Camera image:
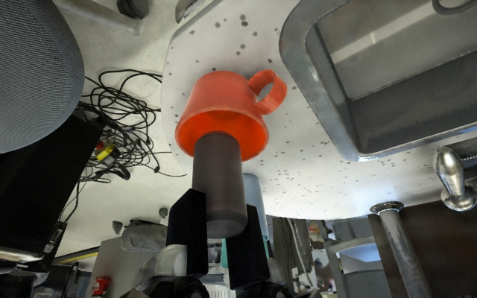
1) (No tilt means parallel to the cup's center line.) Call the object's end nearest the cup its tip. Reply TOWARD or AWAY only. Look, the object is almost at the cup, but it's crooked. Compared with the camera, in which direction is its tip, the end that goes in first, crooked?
AWAY

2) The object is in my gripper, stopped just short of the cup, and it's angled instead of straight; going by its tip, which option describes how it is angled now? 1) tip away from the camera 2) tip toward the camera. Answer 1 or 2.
1

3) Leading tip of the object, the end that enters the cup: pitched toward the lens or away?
Away

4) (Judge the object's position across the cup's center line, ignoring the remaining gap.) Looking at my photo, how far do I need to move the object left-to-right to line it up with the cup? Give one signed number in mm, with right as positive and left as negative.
+3 mm

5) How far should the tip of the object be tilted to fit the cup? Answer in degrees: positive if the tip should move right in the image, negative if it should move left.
+3°

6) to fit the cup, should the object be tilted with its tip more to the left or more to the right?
right
